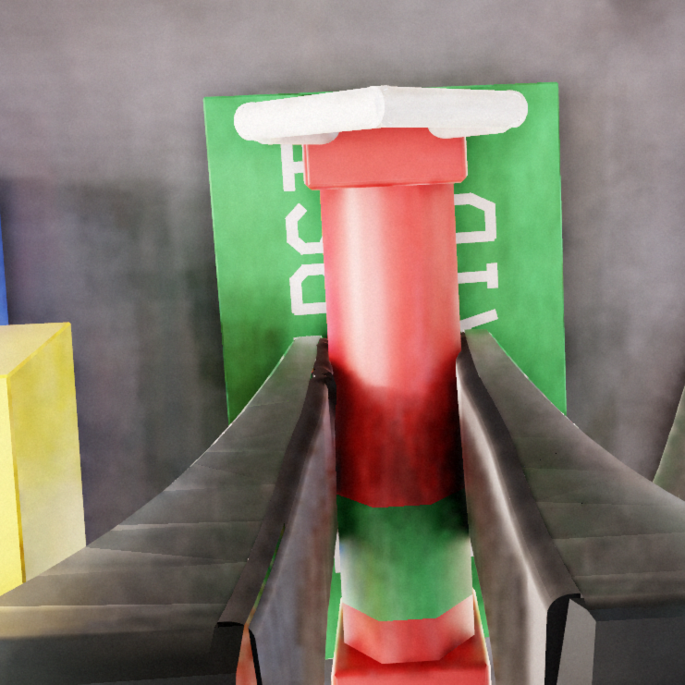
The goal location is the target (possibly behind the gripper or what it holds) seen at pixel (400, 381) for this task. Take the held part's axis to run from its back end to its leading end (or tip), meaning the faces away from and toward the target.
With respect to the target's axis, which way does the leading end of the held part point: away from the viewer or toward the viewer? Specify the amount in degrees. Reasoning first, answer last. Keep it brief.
Leading end at [397, 387]
50 mm back along its center line: [401, 520]
If it were straight, that would be at [455, 554]
The difference has a component of 48.7 px toward the viewer
At about 9.29 px/mm, that's 48.7 / 9.29 = 5.2 mm
Its back end leans asin(5.2 / 50) = 6° that way, so its leading end points away from the viewer
=> 6 degrees away

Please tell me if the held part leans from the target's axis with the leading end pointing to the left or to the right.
Right

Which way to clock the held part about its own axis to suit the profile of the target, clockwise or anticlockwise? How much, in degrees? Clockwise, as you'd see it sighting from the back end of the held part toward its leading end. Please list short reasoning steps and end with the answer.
Across its leading end, its midline runs from [329, 391] to [464, 383]
Matched to the target, that would run from [330, 391] to [464, 383]
So it's rolled about 0°
=> 0 degrees

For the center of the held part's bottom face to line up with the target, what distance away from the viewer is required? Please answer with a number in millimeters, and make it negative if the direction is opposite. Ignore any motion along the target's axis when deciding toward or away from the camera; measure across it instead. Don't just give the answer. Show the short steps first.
Leading end at [397, 387], target at [400, 381]
Gap along the axis ≈ 4.9 mm
Pushed straight on, it lands at [394, 377]
Its miss has a component of 5.6 px toward the viewer
Scale that way ≈ 5.66 px/mm
Offset = 5.6 / 5.66 = 1.0 mm
=> 1.0
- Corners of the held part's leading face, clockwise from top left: [314, 113], [451, 107], [477, 652], [344, 660]
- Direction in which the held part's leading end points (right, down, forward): [-0.03, -0.04, 1.00]
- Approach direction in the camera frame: [-0.13, -0.11, 0.98]
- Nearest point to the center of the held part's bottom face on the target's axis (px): [404, 391]
